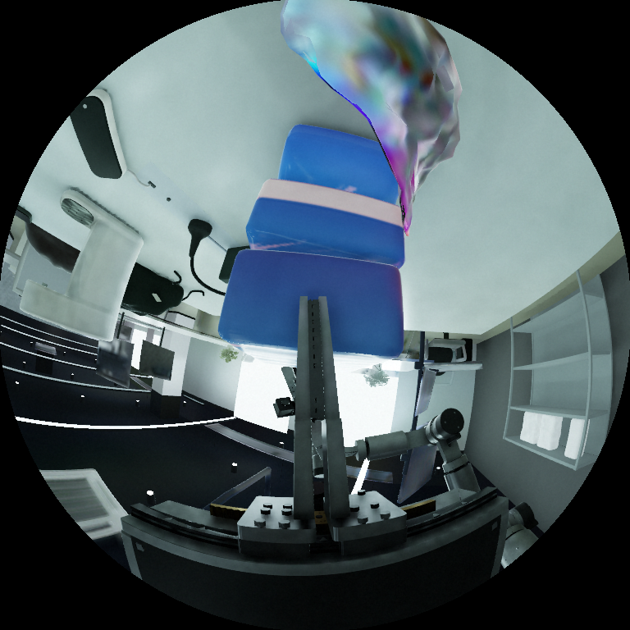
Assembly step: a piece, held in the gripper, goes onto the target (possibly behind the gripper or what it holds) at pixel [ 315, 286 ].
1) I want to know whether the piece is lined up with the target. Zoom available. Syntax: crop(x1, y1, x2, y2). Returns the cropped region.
crop(210, 100, 470, 360)
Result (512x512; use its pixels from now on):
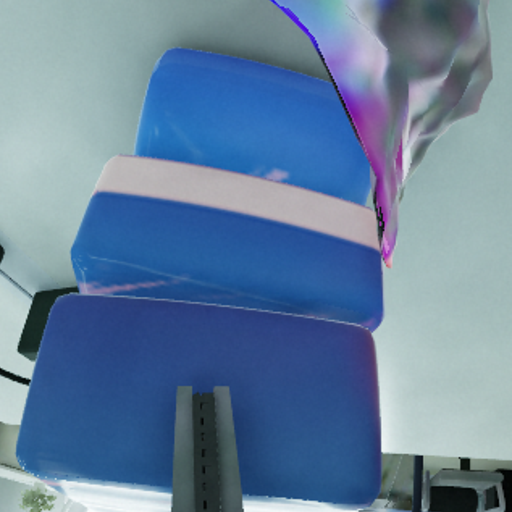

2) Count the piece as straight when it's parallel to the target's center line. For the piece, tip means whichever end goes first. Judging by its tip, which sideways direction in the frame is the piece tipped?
Left

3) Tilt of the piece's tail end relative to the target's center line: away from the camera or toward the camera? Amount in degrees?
4 degrees toward

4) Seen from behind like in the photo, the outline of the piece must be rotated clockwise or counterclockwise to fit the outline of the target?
clockwise

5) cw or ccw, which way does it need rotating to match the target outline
cw

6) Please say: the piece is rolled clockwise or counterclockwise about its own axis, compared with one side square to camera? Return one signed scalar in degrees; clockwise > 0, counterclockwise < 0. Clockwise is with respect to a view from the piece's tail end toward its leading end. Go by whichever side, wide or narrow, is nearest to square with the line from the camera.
0

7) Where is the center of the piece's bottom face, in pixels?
(205, 388)

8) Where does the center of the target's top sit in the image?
(207, 366)

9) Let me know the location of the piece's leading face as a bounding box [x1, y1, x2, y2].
[68, 290, 362, 440]

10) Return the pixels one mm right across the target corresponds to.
2.3

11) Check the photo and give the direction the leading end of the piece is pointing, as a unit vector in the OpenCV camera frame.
[0.09, -0.95, 0.31]

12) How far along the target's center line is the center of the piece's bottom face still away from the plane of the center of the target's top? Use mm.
10.6 mm

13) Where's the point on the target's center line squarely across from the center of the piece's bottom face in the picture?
(204, 388)

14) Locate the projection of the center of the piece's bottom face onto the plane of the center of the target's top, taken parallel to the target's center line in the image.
(209, 365)
